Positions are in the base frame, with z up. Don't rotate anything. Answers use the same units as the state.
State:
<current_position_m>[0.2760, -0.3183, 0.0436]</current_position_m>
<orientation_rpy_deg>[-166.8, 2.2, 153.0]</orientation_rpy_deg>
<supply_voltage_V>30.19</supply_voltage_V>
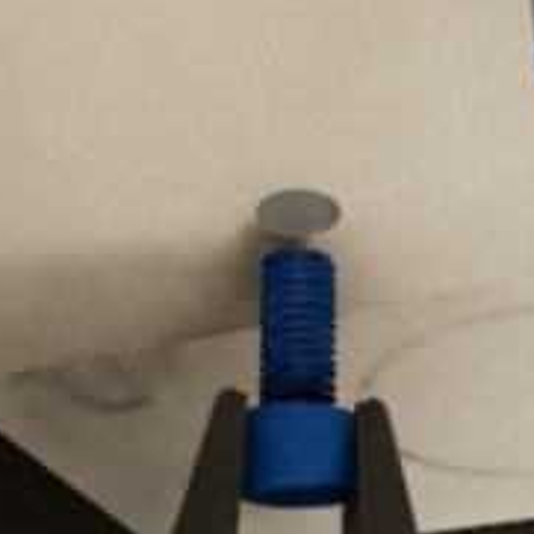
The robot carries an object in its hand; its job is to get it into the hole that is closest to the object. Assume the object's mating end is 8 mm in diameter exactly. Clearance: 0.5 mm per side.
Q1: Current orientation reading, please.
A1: [-166.8, 2.2, 153.0]

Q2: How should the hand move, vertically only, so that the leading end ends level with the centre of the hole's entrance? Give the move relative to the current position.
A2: [0.0000, 0.0000, -0.0064]
